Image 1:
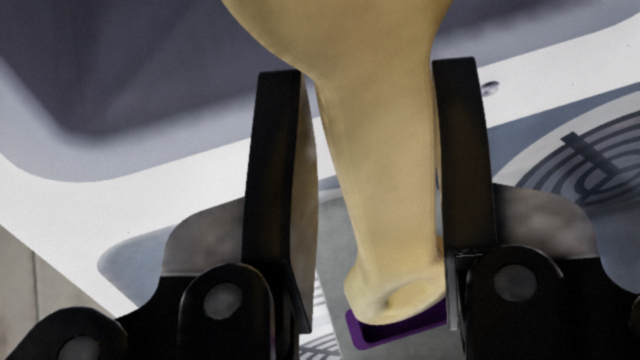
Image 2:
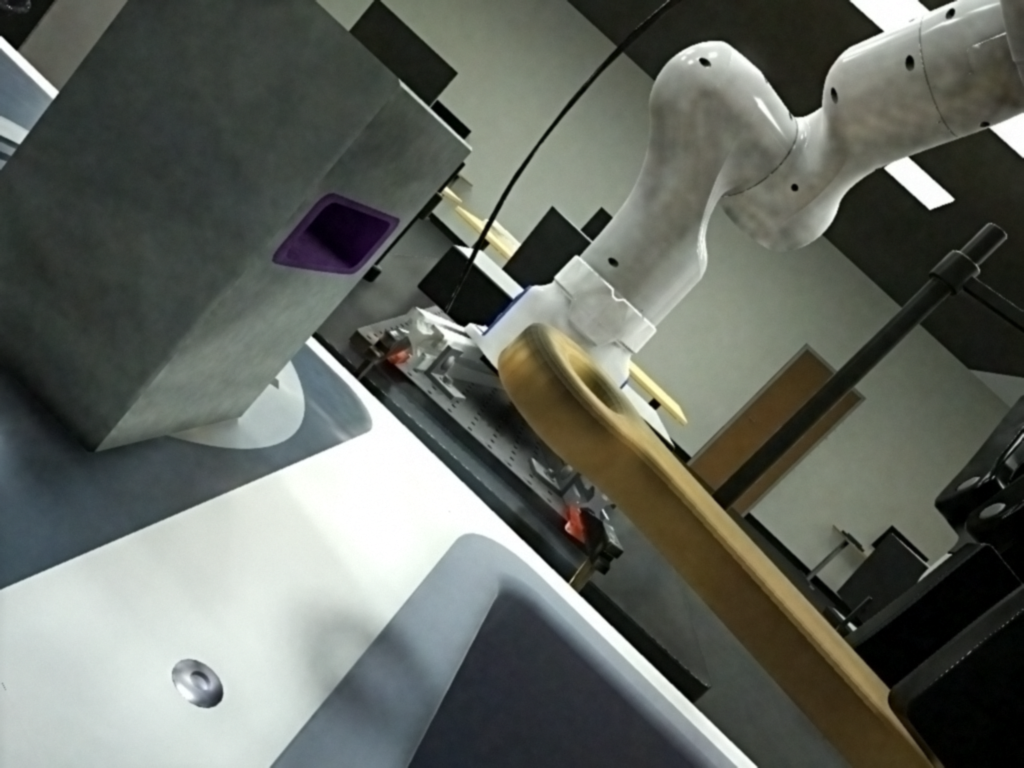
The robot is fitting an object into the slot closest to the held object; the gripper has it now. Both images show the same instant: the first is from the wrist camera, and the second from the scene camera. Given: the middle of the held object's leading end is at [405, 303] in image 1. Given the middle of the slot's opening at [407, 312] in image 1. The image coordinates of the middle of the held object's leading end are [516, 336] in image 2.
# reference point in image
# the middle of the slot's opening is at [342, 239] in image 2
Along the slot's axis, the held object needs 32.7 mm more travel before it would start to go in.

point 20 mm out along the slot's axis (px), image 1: [405, 290]
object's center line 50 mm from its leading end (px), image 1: [391, 207]
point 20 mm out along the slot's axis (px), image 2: [427, 320]
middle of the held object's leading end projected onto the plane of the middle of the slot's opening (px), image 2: [377, 204]
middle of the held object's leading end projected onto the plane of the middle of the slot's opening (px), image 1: [409, 338]

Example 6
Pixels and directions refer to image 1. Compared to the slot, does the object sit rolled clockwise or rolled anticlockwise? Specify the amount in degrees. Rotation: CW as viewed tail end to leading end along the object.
anticlockwise, 5.8°

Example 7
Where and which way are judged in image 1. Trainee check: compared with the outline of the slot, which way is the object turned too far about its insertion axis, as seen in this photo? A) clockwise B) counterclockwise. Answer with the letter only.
B

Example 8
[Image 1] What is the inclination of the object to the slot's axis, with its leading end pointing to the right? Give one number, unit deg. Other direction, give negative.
0.7

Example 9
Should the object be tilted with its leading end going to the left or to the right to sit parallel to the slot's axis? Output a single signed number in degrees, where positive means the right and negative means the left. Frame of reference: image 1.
-0.7

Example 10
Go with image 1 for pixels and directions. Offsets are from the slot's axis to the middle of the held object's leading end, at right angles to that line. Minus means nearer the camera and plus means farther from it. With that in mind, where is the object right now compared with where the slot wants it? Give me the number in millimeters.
-8.4 mm

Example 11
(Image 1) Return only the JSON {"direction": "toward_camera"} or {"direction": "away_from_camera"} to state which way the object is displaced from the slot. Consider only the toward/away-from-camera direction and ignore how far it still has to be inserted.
{"direction": "toward_camera"}

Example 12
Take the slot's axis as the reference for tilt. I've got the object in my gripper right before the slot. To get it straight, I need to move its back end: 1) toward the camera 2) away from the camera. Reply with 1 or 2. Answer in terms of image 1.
1

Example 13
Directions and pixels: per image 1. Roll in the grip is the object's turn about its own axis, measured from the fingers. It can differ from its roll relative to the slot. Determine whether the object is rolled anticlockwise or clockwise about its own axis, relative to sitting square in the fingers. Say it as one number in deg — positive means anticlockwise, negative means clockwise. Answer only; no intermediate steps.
20.8
